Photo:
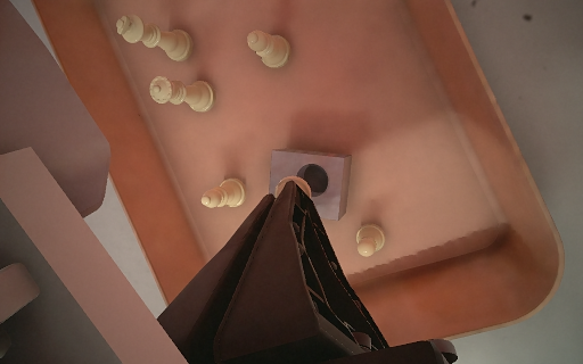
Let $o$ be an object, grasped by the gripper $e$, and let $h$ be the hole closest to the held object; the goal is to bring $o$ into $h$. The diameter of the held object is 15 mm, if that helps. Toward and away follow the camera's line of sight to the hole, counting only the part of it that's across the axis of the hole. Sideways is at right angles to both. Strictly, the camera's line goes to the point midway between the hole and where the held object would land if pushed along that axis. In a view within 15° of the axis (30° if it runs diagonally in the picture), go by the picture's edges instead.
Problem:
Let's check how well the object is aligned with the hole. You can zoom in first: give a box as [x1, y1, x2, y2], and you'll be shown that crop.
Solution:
[240, 110, 360, 230]
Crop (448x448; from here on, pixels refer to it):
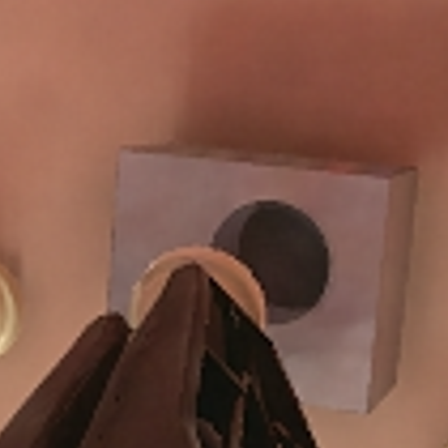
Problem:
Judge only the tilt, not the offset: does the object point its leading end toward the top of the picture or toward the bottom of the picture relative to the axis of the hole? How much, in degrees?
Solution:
Unclear from this view: probably between 37° up and 6° up. A closer look or another angle would help.
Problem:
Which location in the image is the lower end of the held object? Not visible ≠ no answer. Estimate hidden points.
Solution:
(200, 308)
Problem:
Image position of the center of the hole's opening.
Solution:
(268, 263)
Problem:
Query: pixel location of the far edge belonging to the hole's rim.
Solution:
(214, 288)
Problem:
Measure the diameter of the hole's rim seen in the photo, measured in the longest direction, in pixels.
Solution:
126 px
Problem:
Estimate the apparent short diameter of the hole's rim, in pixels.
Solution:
120 px
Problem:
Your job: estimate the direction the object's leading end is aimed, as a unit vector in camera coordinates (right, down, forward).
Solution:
[0.23, -0.33, 0.91]
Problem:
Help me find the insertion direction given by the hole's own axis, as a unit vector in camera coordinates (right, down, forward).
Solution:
[0.32, -0.12, 0.94]
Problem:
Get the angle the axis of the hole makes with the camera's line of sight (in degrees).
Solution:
17°
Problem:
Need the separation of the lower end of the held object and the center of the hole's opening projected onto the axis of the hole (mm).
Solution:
31 mm
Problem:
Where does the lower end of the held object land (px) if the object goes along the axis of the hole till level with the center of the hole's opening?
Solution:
(273, 274)
